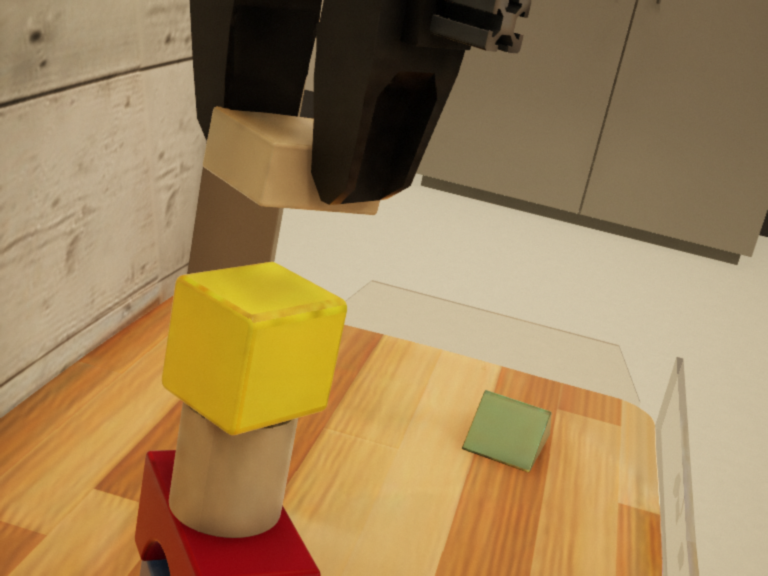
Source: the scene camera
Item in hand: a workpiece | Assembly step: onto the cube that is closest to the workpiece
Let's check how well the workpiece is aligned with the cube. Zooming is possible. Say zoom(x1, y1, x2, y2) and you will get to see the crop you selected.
zoom(90, 40, 420, 370)
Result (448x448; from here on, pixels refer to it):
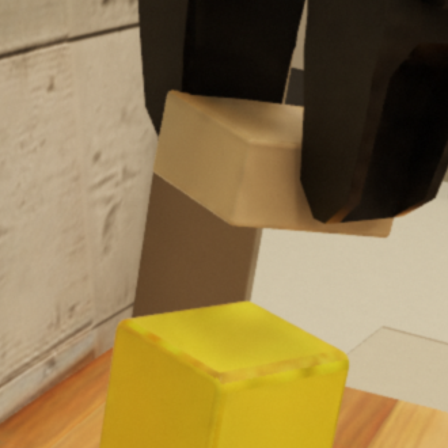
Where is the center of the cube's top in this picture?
[237, 333]
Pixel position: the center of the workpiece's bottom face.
[269, 205]
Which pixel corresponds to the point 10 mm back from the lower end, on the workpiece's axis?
[282, 146]
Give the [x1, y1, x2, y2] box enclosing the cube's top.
[118, 296, 354, 377]
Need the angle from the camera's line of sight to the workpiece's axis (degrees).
77 deg
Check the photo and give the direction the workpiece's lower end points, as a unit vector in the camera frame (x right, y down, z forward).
[-0.23, 0.93, 0.28]
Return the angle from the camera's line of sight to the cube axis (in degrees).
69 deg
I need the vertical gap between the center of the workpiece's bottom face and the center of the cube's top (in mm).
24 mm
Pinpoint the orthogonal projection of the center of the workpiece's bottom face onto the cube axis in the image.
[260, 200]
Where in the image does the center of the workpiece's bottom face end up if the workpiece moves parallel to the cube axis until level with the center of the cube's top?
[245, 340]
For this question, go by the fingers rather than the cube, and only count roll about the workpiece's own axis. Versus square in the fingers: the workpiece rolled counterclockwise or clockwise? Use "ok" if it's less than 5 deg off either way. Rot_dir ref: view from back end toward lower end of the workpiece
clockwise
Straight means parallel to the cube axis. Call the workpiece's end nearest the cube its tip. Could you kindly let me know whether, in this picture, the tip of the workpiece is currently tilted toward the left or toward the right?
The tip is tilted toward the left.
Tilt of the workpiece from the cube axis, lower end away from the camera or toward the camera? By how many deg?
toward, 3 deg
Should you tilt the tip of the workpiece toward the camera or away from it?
away
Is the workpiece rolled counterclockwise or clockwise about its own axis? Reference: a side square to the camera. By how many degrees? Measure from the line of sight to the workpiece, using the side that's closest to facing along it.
counterclockwise, 31 deg
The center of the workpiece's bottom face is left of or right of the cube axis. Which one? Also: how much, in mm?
right, 2 mm
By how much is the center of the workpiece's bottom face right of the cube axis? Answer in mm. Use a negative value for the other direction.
2
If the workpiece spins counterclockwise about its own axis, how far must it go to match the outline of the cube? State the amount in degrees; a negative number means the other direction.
13
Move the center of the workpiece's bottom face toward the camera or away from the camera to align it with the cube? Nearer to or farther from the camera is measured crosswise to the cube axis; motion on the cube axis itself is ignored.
away
